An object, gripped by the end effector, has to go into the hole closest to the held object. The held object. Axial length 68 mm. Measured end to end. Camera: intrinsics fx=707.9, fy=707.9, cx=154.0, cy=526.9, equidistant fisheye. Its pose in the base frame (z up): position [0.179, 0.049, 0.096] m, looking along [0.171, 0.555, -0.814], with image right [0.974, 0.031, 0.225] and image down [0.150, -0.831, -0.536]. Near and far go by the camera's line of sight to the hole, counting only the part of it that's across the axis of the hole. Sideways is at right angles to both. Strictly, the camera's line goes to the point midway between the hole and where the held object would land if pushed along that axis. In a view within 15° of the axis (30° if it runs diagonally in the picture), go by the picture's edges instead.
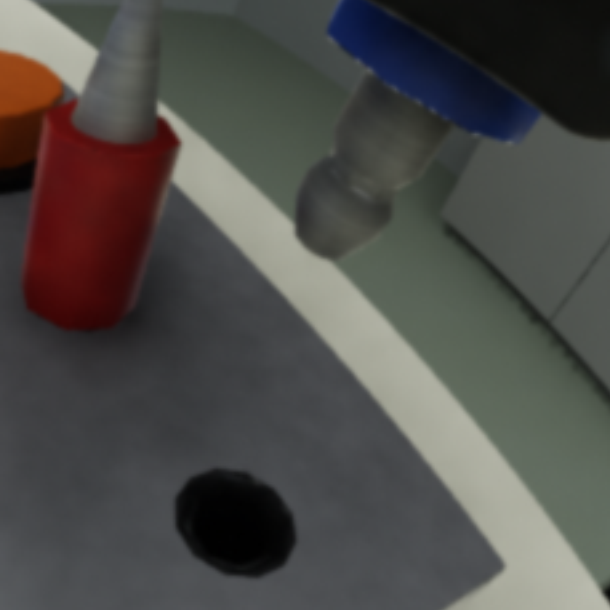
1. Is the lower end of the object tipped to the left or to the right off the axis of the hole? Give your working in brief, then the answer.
Lower end at (318, 243)
10 mm back along its center line: (373, 155)
If it were straight, that would be at (362, 149)
The difference has a component of 12.8 px to the right
At about 12.56 px/mm, that's 12.8 / 12.56 = 1.0 mm
Its rear end leans asin(1.0 / 10) = 6° that way, so its lower end points to the left
Answer: left

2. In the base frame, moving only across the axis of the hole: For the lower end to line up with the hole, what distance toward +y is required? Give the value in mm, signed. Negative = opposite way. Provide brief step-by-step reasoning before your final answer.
Move to the right ≈ 5.5 mm, along [0.92, -0.40, 0.00]
Move further from the camera ≈ -3.8 mm, along [0.40, 0.92, 0.00]
y: 5.5 × -0.4 + -3.8 × 0.92 = -5.7 mm
Answer: -5.7

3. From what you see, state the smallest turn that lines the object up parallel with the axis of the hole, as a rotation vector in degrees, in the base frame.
[-3, -5, 0]

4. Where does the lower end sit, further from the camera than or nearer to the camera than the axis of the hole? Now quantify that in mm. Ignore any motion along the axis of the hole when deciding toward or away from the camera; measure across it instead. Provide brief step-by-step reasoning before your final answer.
Lower end at (318, 243), hole at (236, 520)
Gap along the axis ≈ 35.0 mm
Pushed straight in, it lands at (207, 477)
Its miss has a component of 24.1 px further from the camera
Scale that way ≈ 6.39 px/mm
Offset = 24.1 / 6.39 = 3.8 mm
Answer: further, 3.8 mm

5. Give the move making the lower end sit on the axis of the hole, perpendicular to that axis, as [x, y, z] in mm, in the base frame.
[3.5, -5.7, 0.0]
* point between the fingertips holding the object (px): (472, 25)
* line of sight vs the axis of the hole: 39 degrees
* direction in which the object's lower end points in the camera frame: [-0.31, 0.48, 0.82]
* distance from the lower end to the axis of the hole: 6.7 mm
